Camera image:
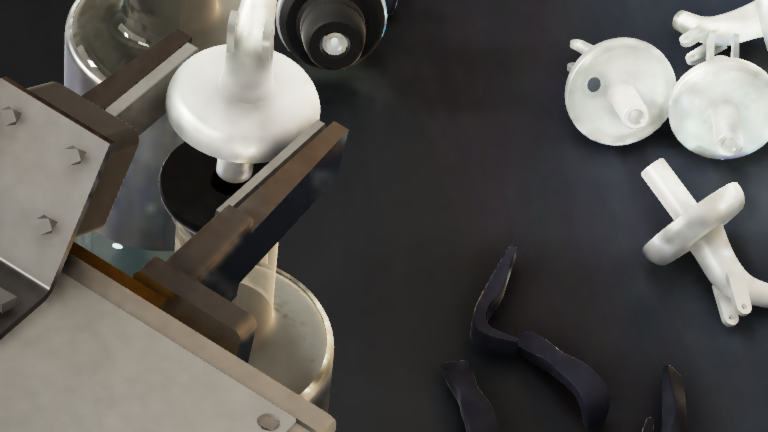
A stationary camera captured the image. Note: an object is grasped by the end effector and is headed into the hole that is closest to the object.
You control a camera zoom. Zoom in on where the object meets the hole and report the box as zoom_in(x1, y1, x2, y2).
zoom_in(140, 40, 310, 210)
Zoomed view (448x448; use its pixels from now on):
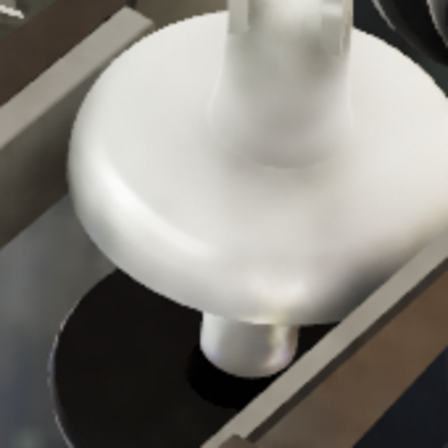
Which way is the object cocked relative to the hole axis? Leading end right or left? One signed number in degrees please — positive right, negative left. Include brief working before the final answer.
Leading end at [247, 347]
30 mm back along its center line: [283, 92]
If it were straight, that would be at [264, 103]
The difference has a component of 18.3 px right
At about 11.79 px/mm, that's 18.3 / 11.79 = 1.6 mm
Its top leans asin(1.6 / 30) = 3° that way, so its leading end points left
Answer: -3
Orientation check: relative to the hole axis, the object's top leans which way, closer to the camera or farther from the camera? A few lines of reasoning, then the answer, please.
If it were straight, the object would be seen about 44° from end-on
It's seen about 47° from end-on
Its top leans 47 - 44 = 3° farther from the camera, so its leading end points closer to the camera
Answer: farther
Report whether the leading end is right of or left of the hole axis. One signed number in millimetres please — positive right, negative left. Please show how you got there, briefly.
Leading end at [247, 347], hole at [238, 371]
Gap along the axis ≈ 3.3 mm
Pushed straight in, it lands at [245, 373]
Its miss has a component of 7.2 px right
Scale that way ≈ 11.39 px/mm
Offset = 7.2 / 11.39 = 0.6 mm
Answer: 0.6
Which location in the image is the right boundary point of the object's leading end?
[295, 352]
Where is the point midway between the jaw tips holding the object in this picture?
[302, 172]
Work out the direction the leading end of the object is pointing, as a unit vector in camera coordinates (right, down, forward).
[-0.13, 0.71, 0.69]
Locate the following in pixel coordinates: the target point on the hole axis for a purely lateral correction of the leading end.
[240, 345]
